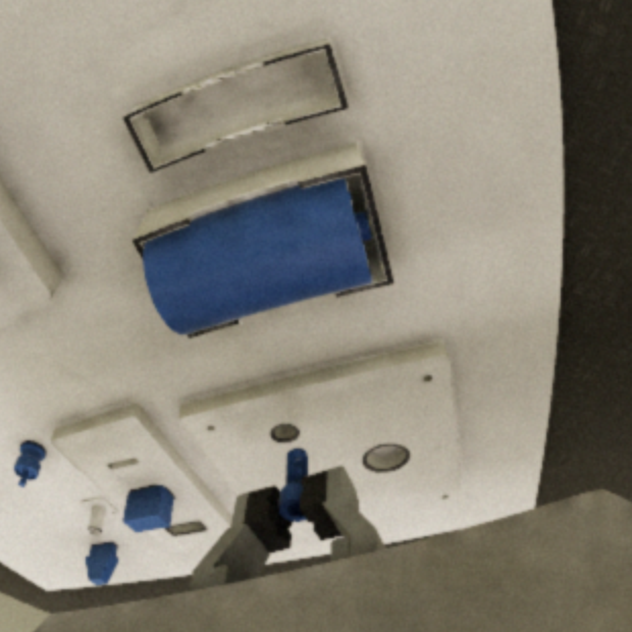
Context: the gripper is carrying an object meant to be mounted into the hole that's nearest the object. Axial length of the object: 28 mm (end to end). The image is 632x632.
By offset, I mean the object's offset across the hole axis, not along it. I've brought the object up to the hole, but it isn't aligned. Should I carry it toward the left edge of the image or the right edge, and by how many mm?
The left edge, 4.8 mm
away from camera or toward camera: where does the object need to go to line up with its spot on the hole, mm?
away from camera, 6.4 mm
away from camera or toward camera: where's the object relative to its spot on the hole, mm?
toward camera, 6.4 mm
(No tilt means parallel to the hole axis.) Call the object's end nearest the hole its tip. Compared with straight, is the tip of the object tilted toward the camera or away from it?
The tip is tilted 10° away from the camera.
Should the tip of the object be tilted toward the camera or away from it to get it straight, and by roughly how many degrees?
Toward the camera, 10°
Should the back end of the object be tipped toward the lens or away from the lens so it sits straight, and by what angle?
Away from the lens, 10°
